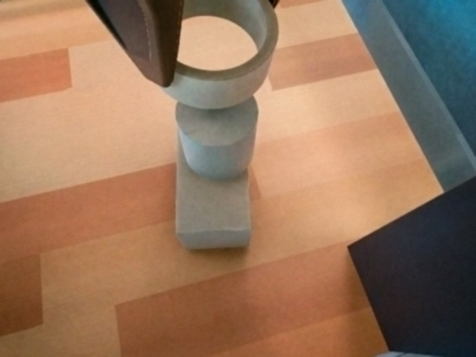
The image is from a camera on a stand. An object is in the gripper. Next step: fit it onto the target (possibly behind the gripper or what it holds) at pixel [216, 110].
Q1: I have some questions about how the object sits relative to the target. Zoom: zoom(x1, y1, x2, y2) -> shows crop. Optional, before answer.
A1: zoom(80, 0, 310, 230)
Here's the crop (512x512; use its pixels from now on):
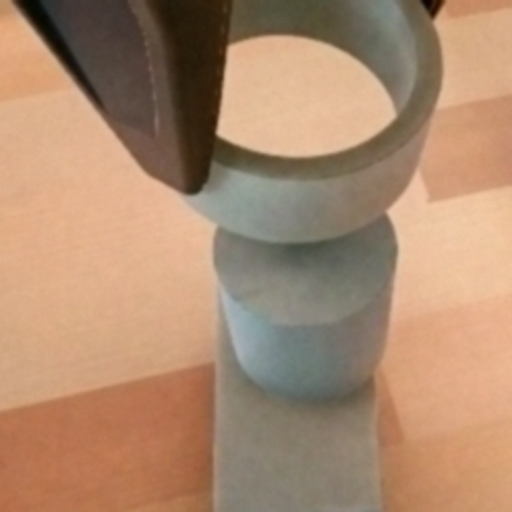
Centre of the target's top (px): [305, 245]
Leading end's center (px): [287, 124]
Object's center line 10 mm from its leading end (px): [289, 76]
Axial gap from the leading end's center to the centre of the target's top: 12.0 mm
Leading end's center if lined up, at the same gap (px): [302, 195]
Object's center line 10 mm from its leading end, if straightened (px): [283, 71]
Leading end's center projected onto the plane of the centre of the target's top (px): [291, 178]
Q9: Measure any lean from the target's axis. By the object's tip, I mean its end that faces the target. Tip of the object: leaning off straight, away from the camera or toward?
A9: Away
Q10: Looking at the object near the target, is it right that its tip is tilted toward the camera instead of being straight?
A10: No
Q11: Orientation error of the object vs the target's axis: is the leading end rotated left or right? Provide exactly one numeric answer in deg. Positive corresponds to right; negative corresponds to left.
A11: -5
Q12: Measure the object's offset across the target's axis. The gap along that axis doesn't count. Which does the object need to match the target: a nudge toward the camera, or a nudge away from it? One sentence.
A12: It needs a nudge toward the camera.
